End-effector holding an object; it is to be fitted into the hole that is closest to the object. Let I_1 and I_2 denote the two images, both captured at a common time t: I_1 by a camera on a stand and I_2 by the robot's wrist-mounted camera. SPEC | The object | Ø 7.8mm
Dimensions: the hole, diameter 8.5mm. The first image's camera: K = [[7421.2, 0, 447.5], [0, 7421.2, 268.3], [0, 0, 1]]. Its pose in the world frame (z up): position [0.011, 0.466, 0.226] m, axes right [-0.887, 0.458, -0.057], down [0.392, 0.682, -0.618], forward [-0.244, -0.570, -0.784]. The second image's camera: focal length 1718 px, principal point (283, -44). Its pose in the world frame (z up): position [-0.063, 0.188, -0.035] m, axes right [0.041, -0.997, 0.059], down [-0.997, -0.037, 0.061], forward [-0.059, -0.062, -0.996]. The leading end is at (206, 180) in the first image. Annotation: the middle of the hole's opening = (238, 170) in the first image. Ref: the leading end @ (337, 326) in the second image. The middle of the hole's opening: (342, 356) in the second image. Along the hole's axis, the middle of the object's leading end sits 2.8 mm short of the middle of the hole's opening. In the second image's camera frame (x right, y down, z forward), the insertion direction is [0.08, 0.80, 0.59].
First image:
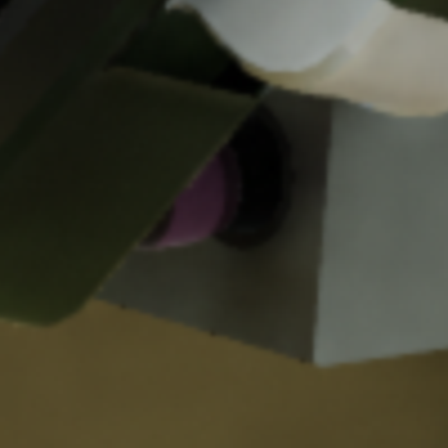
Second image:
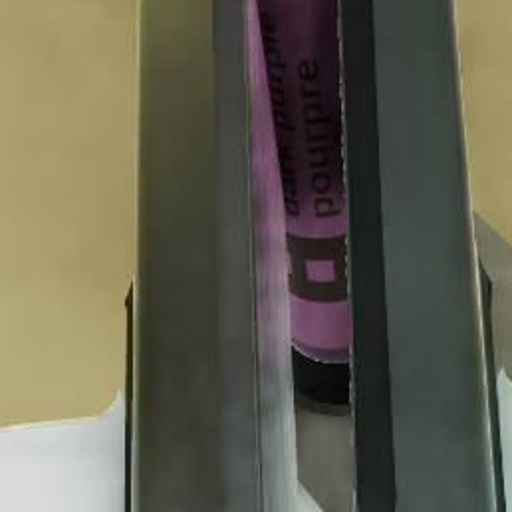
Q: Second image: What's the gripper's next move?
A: It's lined up and straight, so push it straight in.
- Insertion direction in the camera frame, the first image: [0.70, -0.09, 0.71]
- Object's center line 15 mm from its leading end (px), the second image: (319, 170)
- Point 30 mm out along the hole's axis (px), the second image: (312, 34)
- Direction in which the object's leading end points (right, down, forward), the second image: [0.10, 0.81, 0.58]
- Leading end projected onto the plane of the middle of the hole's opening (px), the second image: (339, 352)
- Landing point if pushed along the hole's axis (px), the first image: (237, 176)
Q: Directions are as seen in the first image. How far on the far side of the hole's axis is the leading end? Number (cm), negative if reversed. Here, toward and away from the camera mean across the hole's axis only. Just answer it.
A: 0.02
